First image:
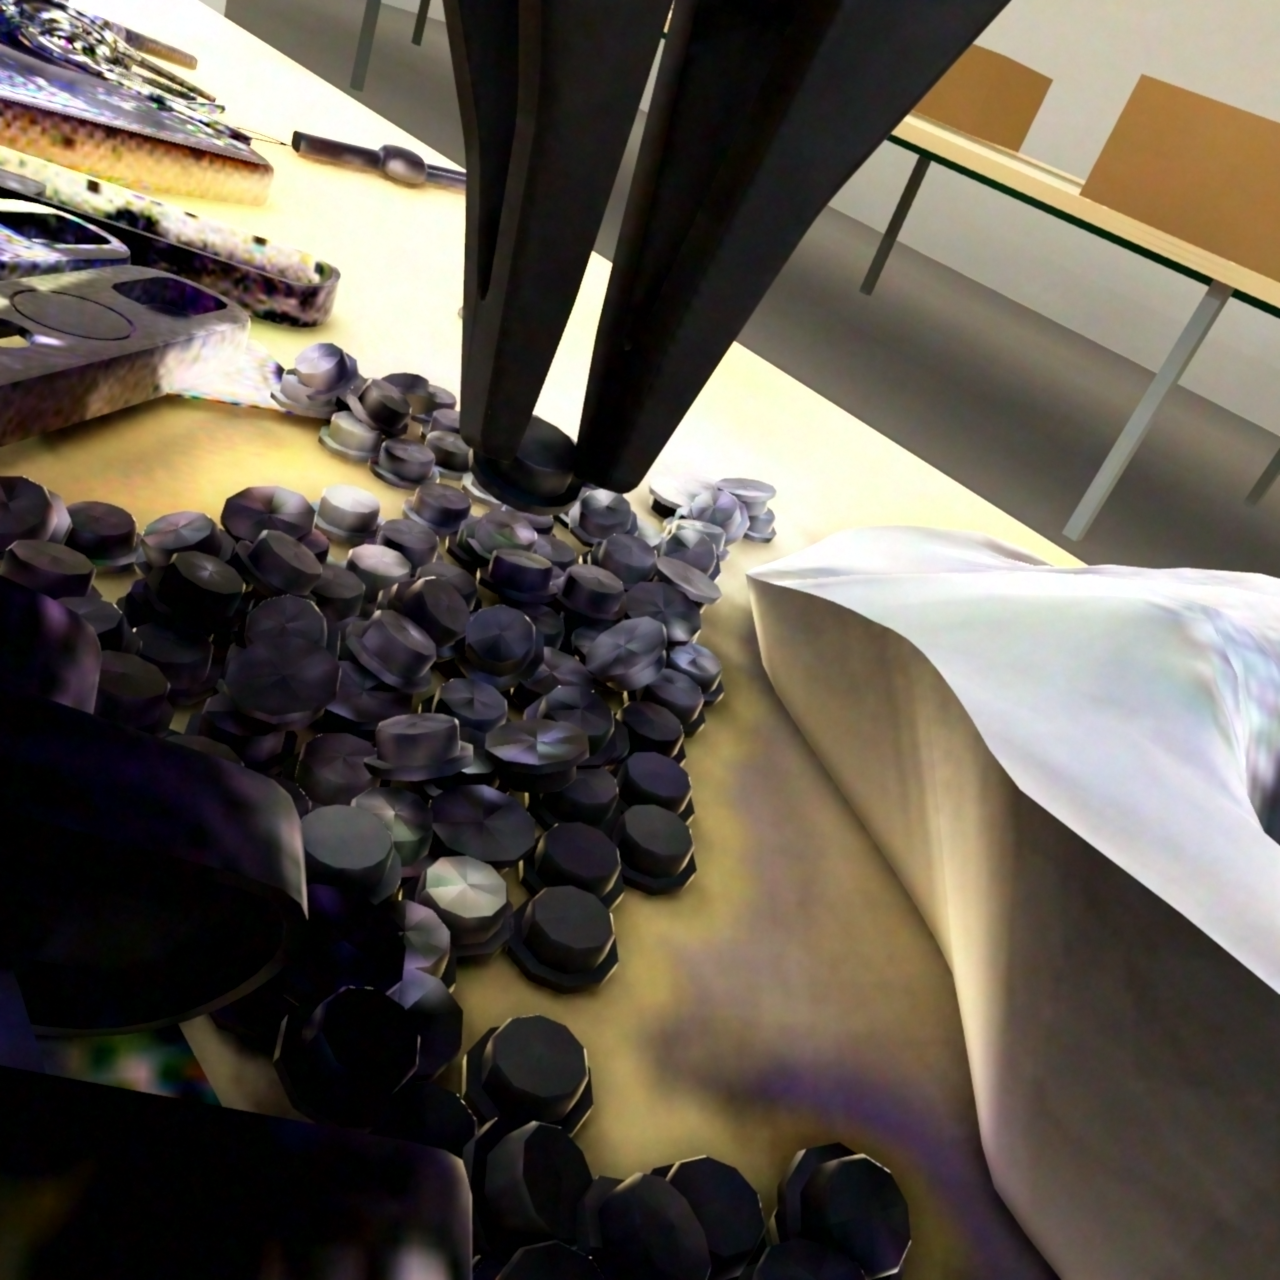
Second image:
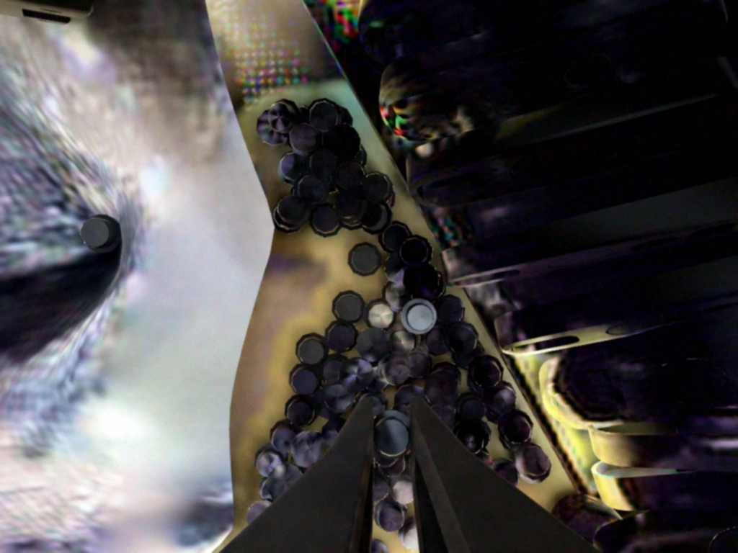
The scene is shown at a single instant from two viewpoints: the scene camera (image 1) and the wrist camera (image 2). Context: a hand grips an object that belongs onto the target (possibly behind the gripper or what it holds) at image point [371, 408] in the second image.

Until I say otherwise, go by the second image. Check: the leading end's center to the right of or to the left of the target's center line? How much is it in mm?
4.9 mm right

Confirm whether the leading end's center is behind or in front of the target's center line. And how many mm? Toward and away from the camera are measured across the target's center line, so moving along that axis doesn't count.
4.7 mm in front

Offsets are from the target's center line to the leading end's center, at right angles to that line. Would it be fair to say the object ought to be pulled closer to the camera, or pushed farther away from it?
pushed

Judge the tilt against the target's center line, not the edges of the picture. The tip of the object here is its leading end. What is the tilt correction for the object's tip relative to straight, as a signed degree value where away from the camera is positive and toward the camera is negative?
-13°

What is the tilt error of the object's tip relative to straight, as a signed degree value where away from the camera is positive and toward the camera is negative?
+13°
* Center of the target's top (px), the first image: [474, 697]
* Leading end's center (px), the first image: [523, 475]
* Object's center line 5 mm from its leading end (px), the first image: [539, 441]
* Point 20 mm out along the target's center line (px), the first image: [516, 571]
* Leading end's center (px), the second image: [391, 433]
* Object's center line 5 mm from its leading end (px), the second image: [391, 437]
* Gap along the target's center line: 35.2 mm
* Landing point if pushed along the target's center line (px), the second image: [382, 393]
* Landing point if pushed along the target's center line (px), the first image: [446, 717]

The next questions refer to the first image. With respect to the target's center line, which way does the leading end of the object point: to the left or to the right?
Left

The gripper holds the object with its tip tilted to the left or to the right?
The tip is tilted to the left.
